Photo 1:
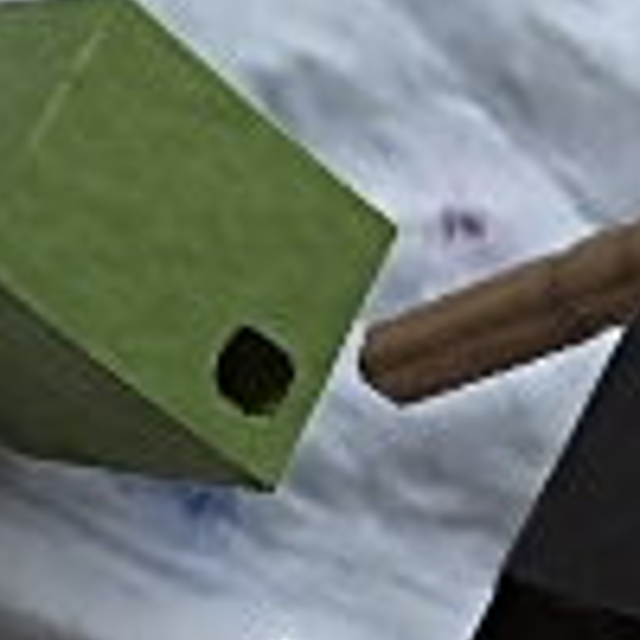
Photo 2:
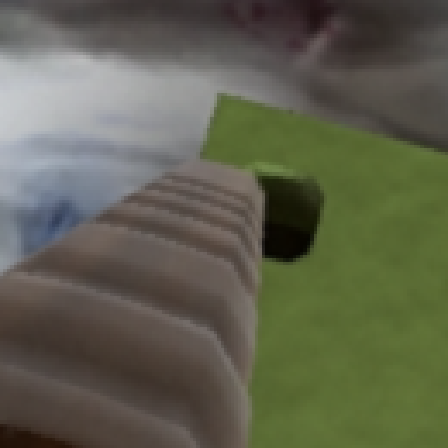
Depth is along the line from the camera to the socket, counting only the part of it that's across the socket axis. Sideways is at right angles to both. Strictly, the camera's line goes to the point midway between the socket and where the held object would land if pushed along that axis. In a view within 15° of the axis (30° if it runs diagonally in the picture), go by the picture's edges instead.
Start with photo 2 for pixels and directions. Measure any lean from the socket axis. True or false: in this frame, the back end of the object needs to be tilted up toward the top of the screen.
True
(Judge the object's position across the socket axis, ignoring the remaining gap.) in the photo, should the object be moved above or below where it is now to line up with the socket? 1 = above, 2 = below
1
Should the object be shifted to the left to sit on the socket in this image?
No
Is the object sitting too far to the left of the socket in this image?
Yes
